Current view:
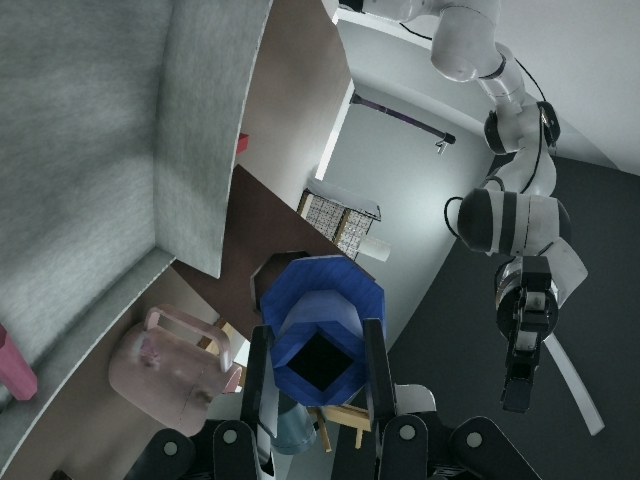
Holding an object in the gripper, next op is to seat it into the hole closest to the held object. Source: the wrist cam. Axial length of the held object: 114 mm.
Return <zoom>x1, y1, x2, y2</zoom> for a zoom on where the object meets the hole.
<zoom>160, 190, 410, 440</zoom>
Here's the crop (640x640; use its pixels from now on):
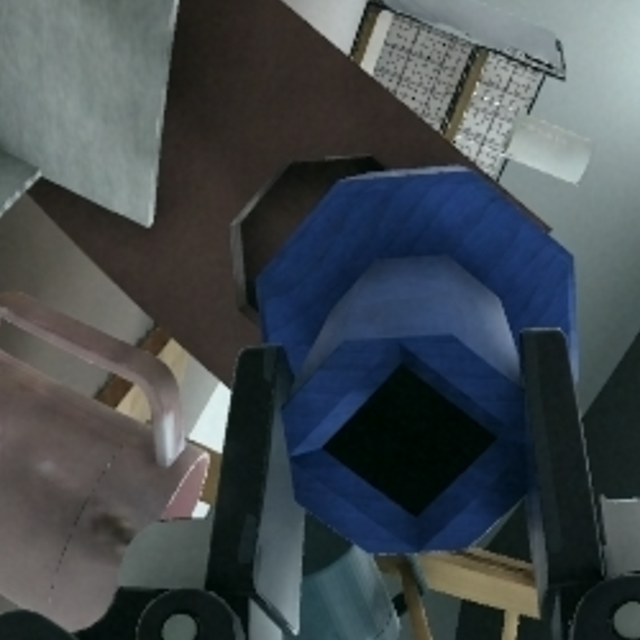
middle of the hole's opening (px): (334,261)
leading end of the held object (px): (423,271)
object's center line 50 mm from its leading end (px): (419,321)
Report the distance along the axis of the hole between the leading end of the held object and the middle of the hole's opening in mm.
Unclear from nearly end-on: roughly 4 to 27 mm. A side view would settle it.
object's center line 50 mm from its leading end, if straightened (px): (425,296)
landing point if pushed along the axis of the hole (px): (422,267)
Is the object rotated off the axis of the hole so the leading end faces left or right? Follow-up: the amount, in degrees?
right, 2 deg
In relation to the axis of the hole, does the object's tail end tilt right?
no
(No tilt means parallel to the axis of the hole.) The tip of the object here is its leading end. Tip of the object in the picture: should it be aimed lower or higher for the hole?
lower
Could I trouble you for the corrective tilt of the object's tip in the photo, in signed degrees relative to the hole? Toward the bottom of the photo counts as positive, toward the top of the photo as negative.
+6°
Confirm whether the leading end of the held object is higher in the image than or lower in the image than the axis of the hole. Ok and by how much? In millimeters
lower, 1.6 mm
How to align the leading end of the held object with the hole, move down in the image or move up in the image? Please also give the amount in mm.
up, 1.6 mm
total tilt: 7 deg
